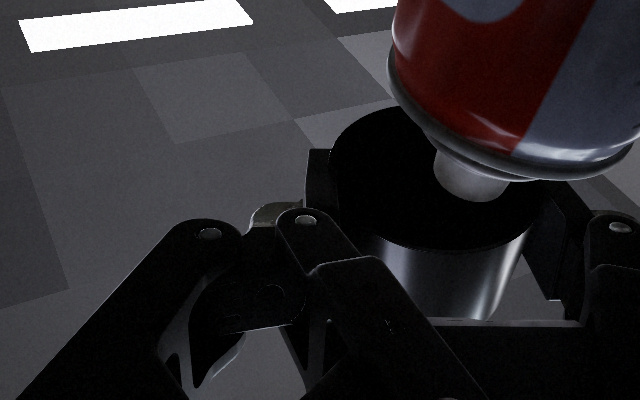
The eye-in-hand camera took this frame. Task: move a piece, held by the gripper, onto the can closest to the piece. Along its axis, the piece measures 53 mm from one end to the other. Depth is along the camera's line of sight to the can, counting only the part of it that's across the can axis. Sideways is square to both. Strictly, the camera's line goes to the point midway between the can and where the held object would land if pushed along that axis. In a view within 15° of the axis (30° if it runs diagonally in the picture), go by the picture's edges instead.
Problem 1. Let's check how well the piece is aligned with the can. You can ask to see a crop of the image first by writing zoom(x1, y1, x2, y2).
zoom(220, 20, 570, 370)
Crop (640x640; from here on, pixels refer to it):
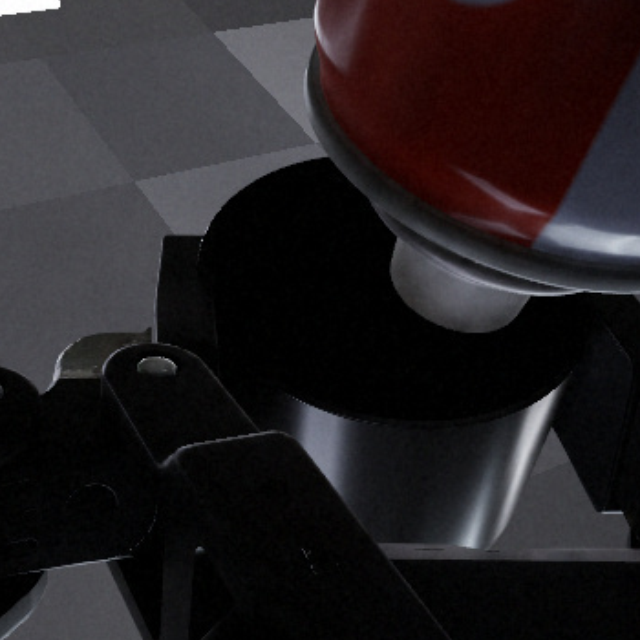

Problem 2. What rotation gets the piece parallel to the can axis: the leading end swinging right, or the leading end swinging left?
right

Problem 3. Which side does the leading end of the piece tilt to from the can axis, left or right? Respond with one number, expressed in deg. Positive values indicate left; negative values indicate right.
+7

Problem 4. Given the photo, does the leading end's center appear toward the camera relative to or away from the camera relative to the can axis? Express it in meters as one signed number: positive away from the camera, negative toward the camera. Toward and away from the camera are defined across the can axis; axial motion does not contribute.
+0.0073

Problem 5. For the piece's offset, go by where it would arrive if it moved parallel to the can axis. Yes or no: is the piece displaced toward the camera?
No

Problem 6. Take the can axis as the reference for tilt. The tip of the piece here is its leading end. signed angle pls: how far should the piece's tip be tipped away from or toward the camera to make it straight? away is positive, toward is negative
+4°

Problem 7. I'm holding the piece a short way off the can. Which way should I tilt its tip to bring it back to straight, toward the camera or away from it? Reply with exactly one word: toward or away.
away
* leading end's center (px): x=393, y=273
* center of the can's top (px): x=453, y=288
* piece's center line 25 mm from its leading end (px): x=366, y=394
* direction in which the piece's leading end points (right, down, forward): [0.03, -0.69, -0.72]
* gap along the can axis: 0.0073 m
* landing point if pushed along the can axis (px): x=410, y=232
